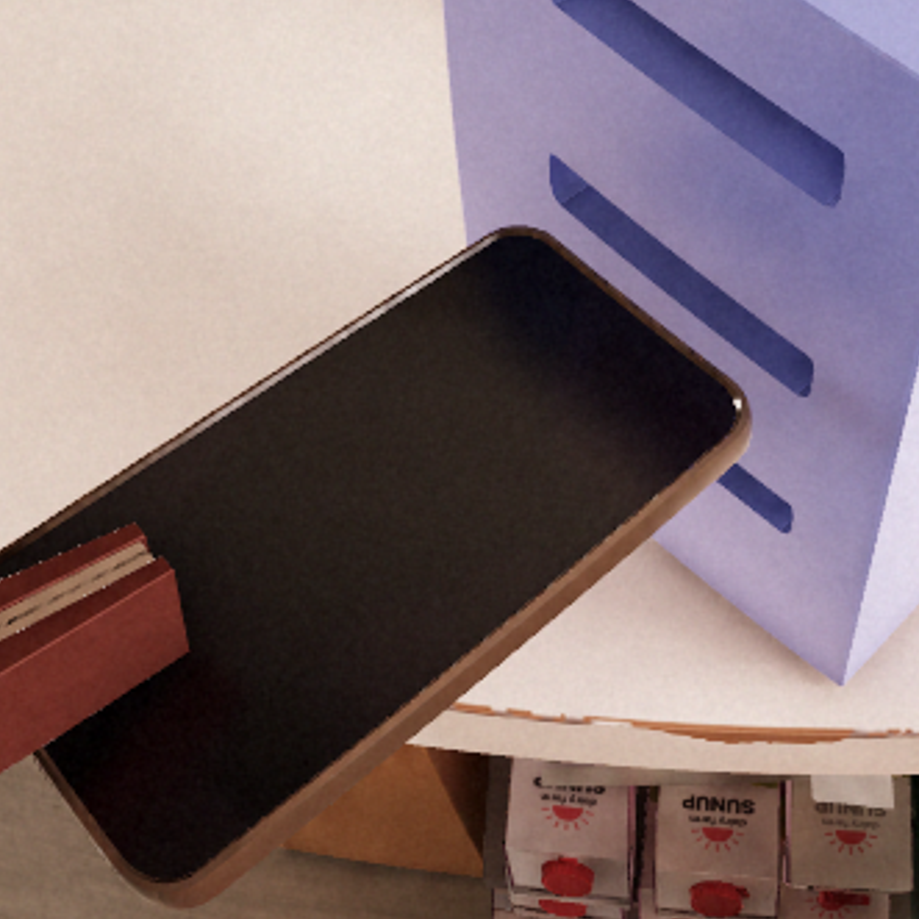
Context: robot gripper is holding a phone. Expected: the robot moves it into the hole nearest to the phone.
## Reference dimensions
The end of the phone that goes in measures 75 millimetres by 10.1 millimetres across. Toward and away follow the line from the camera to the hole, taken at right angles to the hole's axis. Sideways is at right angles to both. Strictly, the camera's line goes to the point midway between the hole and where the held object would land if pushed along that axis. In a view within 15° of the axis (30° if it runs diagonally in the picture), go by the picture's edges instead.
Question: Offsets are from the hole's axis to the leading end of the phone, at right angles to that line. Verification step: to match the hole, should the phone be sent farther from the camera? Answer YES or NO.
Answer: YES
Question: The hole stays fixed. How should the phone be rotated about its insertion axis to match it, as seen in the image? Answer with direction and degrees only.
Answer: clockwise 2 degrees
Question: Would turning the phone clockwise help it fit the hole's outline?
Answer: Yes.
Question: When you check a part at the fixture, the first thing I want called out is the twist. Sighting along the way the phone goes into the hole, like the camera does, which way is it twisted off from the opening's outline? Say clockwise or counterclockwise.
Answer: counterclockwise
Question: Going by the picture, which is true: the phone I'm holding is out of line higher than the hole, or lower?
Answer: lower
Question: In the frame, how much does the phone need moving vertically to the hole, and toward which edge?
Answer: 3.3 mm, toward the top edge
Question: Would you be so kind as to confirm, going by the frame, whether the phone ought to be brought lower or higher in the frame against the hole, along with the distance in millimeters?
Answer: Higher, 3.3 mm
